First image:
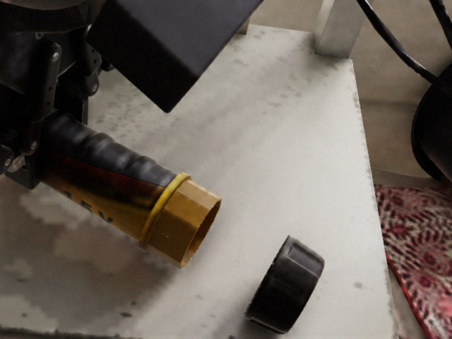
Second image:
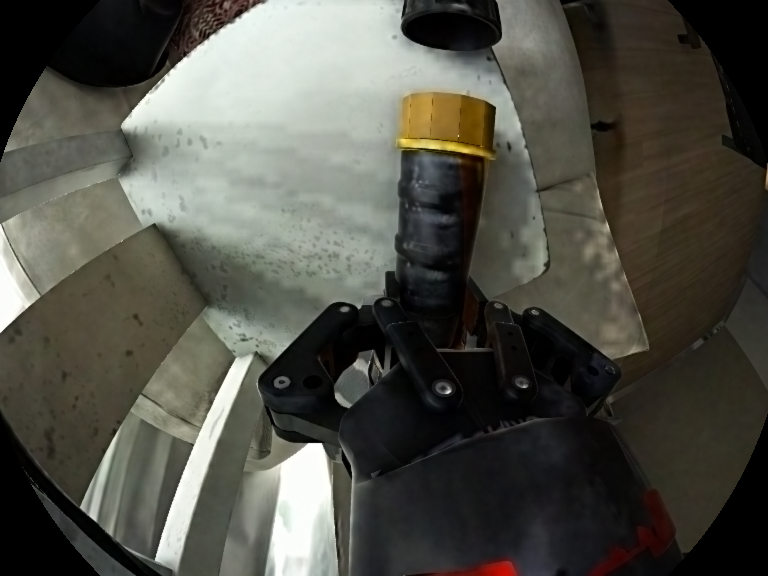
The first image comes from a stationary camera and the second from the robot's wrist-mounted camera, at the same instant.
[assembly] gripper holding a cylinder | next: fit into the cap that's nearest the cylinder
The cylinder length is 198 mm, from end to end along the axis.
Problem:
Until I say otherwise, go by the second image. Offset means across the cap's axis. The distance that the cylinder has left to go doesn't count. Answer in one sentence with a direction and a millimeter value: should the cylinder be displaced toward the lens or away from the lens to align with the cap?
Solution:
It should be displaced 3.2 mm away from the lens.

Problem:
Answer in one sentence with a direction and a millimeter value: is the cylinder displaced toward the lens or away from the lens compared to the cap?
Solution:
It is displaced 3.2 mm toward the lens.

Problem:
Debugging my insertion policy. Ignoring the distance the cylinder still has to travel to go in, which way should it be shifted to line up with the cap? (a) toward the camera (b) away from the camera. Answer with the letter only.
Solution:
b
